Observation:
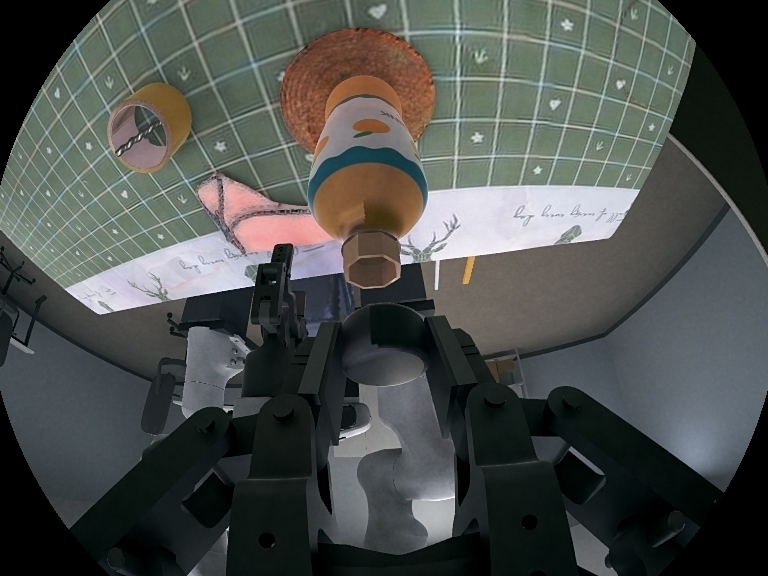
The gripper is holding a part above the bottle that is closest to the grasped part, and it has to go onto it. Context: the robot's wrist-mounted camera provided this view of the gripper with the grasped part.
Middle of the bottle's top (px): (372, 273)
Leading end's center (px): (382, 327)
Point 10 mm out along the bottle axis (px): (373, 294)
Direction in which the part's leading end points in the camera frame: [-0.06, -0.71, 0.70]
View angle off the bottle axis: 55°
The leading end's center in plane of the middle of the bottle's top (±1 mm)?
No
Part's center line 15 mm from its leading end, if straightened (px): (386, 367)
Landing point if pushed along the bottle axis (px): (378, 272)
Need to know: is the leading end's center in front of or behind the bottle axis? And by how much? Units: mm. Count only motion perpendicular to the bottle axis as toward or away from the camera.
0 mm
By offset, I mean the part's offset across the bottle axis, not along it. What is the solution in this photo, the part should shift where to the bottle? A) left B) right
A
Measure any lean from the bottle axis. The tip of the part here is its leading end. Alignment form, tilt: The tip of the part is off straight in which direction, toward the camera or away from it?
The tip is off straight by 13° away from the camera.
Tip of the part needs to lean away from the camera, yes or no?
No
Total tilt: 13°
